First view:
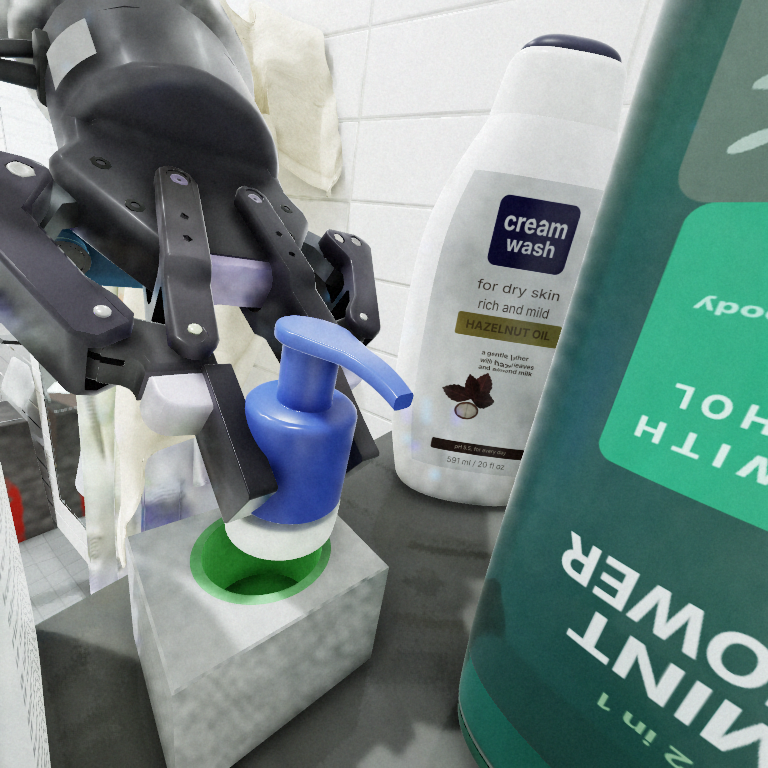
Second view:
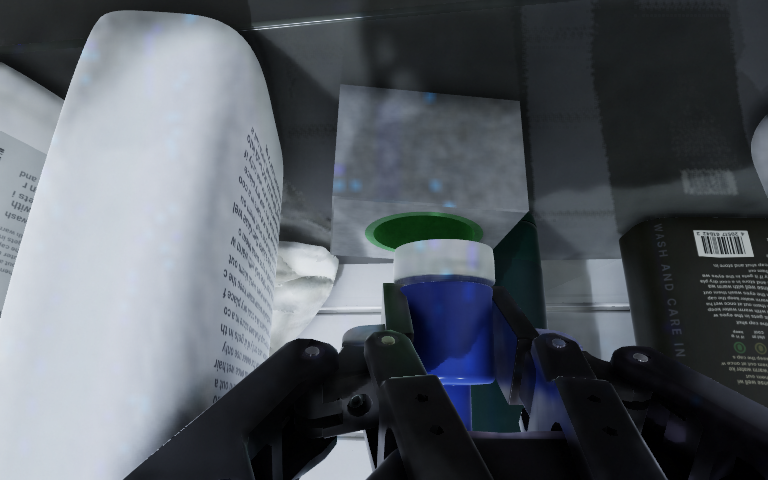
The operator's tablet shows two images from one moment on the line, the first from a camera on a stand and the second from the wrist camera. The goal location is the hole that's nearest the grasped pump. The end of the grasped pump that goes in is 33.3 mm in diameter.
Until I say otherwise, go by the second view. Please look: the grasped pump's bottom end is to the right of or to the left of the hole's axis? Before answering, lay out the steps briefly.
Leading end at [443, 252], hole at [423, 235]
Gap along the axis ≈ 6.5 mm
Pushed straight in, it lands at [442, 234]
Its miss has a component of 19.2 px right
Scale that way ≈ 2.94 px/mm
Offset = 19.2 / 2.94 = 6.5 mm
Answer: Right
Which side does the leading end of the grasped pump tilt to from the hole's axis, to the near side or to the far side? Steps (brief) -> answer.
If it were straight, the grasped pump would be seen about 70° from end-on
It's seen about 75° from end-on
Its tail end leans 75 - 70 = 5° to the far side, so its leading end points to the near side
Answer: Near side
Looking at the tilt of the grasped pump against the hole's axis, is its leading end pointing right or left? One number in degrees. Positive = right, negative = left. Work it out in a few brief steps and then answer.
Leading end at [443, 252]
30 mm back along its center line: [444, 343]
If it were straight, that would be at [444, 342]
The difference has a component of 0.5 px right
At about 3.18 px/mm, that's 0.5 / 3.18 = 0.2 mm
Its tail end leans asin(0.2 / 30) = 0° that way
Answer: 0
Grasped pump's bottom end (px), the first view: [281, 518]
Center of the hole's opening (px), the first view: [264, 546]
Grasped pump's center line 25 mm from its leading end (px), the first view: [292, 451]
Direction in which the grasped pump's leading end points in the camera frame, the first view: [-0.23, 0.90, 0.37]
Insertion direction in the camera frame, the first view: [-0.15, 0.93, 0.32]
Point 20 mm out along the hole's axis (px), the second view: [423, 292]
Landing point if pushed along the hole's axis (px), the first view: [280, 534]
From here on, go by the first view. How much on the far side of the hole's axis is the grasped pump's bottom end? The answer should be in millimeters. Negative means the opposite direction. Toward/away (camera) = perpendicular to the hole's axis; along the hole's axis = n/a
4.8
